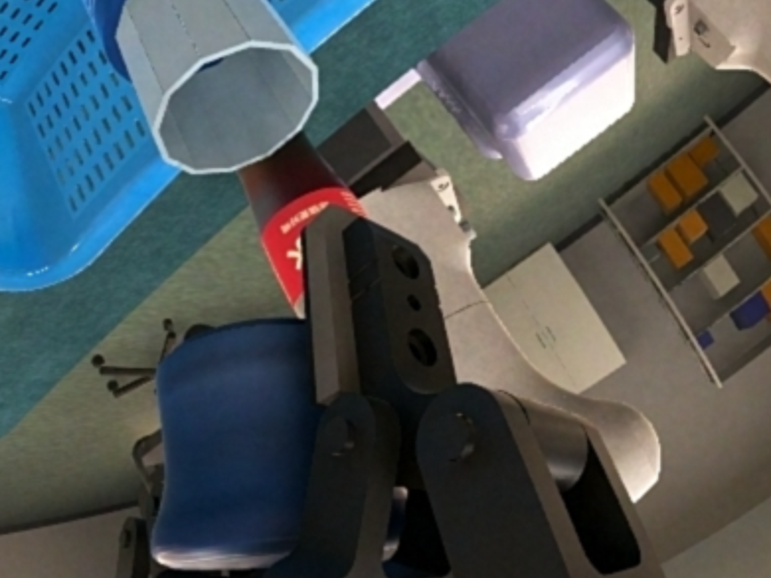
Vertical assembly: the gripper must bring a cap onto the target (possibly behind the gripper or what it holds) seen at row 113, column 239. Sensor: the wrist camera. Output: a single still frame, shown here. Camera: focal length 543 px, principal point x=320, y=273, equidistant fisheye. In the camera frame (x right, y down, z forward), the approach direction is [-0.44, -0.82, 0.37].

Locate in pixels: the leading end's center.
x=267, y=366
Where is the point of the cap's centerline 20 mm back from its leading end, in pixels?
x=277, y=463
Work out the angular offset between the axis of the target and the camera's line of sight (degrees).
49.2°
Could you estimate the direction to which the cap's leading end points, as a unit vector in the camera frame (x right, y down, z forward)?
[-0.13, -0.83, 0.54]
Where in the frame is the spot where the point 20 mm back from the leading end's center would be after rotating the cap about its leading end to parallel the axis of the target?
x=311, y=456
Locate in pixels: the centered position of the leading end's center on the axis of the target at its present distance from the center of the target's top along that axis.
x=342, y=301
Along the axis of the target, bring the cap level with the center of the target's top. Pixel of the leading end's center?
x=187, y=188
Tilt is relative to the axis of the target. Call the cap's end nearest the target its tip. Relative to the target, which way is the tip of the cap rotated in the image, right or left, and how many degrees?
Right, 17.4 degrees
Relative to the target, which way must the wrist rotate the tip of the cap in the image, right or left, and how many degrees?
Left, 17.4 degrees
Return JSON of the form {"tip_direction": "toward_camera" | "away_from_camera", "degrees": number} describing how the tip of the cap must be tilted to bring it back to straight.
{"tip_direction": "toward_camera", "degrees": 10.8}
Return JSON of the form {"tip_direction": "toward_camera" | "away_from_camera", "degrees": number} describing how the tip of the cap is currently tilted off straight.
{"tip_direction": "away_from_camera", "degrees": 10.8}
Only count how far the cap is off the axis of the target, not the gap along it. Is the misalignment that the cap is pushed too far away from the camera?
Yes
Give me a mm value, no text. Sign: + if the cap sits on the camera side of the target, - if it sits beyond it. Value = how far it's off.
-16.2
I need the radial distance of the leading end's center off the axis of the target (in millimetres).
24.2 mm
